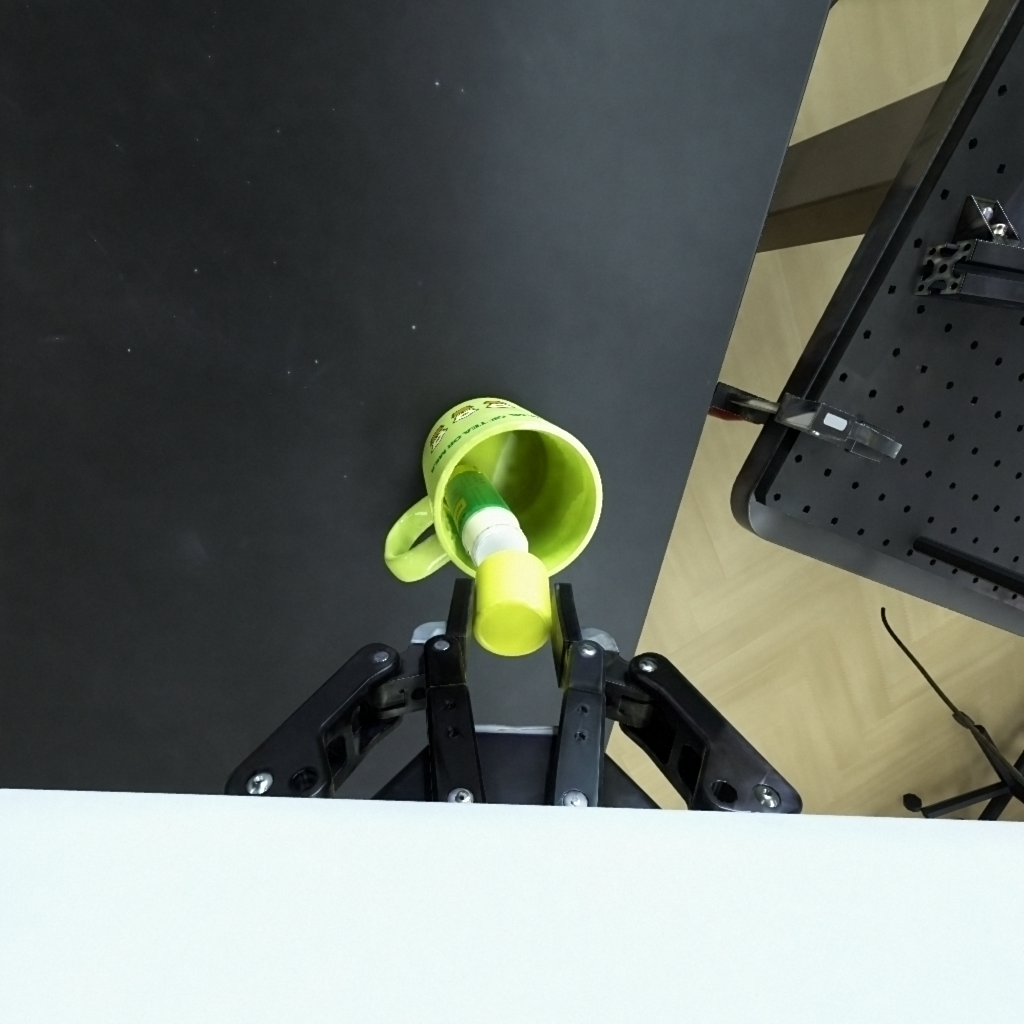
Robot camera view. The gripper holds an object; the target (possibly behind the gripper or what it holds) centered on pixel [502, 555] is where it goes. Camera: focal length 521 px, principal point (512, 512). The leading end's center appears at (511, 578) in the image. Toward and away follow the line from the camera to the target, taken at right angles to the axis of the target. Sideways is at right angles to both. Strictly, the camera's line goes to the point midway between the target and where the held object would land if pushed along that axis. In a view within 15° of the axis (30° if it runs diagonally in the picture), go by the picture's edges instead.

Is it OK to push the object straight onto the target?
No. Tilt the object's back end 17.1 degrees right and 7.3 degrees closer to the camera, pivoting on its leading end. Move the object 1.5 mm closer to the camera. Then slide it straight on.
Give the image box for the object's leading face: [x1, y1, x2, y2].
[475, 549, 548, 605]
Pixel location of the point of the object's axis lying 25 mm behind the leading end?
(512, 621)
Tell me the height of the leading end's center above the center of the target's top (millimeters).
20.1 mm
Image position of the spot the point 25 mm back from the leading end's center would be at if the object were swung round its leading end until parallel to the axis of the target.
(526, 608)
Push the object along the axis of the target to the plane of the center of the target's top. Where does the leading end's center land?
(501, 558)
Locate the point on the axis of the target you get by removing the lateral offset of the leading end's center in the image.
(512, 574)
